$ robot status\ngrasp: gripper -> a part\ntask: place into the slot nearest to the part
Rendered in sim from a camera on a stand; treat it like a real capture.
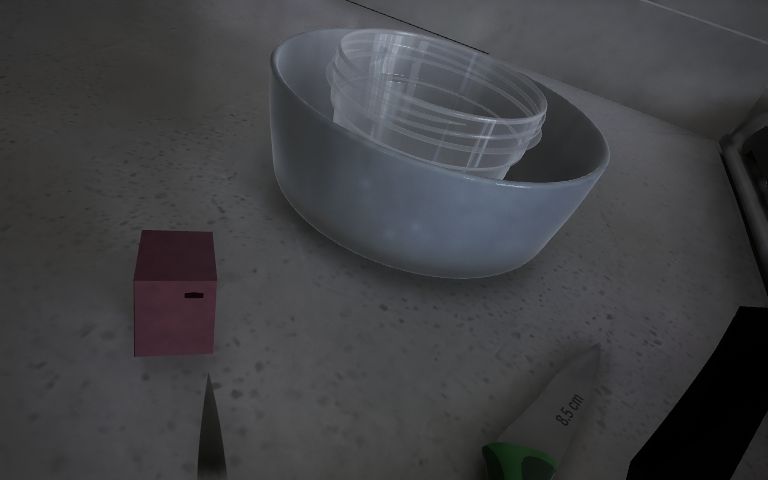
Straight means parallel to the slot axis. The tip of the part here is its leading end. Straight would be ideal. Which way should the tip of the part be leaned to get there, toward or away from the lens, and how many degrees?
Away from the lens, 3°
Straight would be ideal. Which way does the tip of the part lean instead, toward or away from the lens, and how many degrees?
Toward the lens, 3°
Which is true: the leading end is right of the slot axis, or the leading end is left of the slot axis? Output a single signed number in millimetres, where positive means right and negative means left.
2.9
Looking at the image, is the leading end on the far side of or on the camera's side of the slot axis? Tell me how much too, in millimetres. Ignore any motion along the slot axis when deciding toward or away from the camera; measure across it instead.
Far side, 3.4 mm
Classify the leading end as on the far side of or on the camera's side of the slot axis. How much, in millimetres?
Far side, 3.4 mm
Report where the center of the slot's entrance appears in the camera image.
(193, 295)
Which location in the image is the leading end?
(208, 373)
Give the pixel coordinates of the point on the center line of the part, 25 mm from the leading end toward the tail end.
(211, 453)
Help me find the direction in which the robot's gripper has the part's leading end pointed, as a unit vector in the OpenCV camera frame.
[-0.28, -0.46, 0.84]
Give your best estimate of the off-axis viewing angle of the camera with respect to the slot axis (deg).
29°
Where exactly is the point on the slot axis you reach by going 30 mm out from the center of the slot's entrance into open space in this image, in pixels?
(195, 355)
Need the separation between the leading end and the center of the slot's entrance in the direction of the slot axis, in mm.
33.3 mm
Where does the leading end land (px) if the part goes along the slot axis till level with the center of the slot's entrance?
(204, 304)
